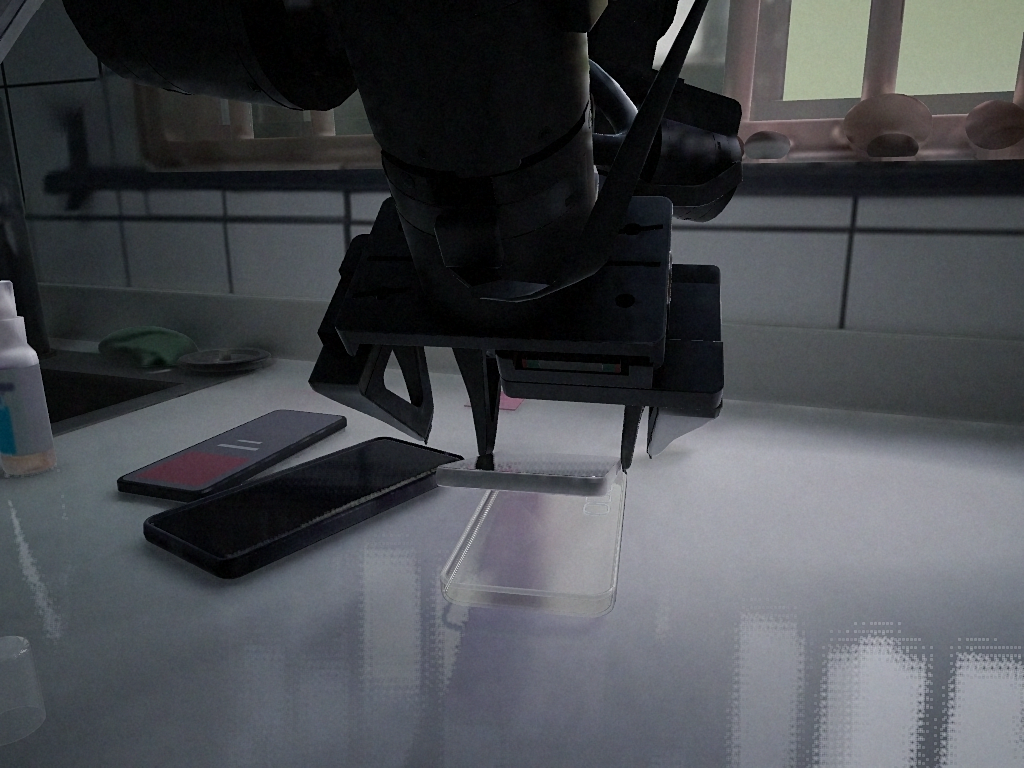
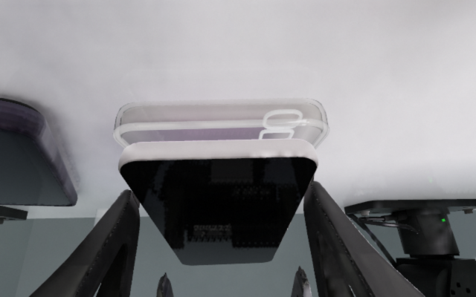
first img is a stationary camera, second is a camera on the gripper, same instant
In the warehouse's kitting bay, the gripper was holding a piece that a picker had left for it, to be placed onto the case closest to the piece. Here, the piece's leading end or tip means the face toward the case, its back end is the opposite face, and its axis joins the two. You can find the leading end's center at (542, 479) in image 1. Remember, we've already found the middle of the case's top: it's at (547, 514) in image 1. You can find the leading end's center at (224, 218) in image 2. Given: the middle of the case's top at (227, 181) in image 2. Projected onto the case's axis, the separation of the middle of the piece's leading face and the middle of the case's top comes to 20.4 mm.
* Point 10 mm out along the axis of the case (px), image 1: (547, 495)
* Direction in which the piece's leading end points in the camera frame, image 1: [-0.05, 1.00, -0.03]
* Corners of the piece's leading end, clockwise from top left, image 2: (117, 139), (318, 135), (270, 250), (183, 254)
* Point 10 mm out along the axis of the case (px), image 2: (227, 198)
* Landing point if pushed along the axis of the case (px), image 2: (224, 183)
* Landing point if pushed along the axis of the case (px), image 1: (542, 517)

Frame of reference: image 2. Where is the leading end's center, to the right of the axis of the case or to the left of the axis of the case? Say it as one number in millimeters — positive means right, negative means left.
-1.9

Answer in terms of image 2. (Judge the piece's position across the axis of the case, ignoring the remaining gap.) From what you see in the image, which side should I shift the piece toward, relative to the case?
The right

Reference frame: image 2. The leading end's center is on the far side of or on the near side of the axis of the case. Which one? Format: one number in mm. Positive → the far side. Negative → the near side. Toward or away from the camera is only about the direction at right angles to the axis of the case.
3.9

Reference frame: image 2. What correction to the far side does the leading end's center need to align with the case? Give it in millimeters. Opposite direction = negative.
-3.9

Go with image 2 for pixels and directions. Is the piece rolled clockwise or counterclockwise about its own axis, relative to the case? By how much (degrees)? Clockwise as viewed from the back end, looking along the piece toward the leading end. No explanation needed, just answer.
1° clockwise

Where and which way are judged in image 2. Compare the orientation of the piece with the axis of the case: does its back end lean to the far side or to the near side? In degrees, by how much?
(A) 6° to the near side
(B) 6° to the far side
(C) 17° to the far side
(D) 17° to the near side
D

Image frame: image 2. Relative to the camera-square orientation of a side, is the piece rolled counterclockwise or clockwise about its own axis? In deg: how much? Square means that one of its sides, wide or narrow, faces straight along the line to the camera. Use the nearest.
1° counterclockwise

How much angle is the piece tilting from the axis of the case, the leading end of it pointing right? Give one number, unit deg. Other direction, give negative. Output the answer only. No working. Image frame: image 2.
0
